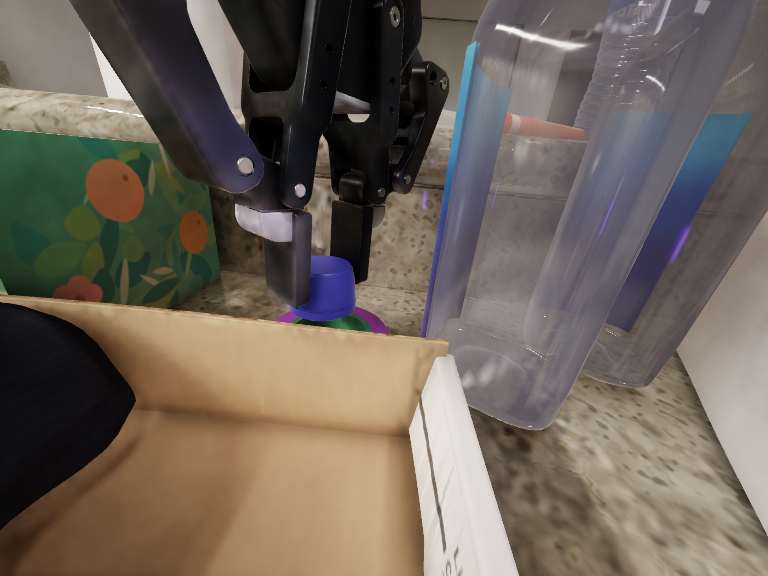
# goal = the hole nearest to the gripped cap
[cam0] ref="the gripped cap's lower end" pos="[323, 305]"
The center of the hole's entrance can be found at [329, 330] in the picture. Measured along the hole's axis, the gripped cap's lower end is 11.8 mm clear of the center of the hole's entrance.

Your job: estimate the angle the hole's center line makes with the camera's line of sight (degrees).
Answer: 57.0°

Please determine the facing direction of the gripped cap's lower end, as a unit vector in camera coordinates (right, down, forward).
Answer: [-0.08, 0.91, 0.41]

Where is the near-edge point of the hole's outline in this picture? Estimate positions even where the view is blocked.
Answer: [329, 353]

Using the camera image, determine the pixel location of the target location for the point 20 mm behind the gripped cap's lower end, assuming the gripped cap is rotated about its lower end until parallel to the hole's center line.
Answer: [323, 267]

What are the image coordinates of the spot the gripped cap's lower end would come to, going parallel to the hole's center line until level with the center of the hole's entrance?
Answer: [323, 326]

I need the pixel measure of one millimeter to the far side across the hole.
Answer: 1.1

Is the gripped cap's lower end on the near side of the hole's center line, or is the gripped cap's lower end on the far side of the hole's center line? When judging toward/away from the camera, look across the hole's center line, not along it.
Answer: Far side

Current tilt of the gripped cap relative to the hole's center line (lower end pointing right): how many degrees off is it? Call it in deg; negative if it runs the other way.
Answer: 0.3

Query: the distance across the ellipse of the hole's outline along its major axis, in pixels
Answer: 75 px

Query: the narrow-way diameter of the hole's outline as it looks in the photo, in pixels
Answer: 41 px
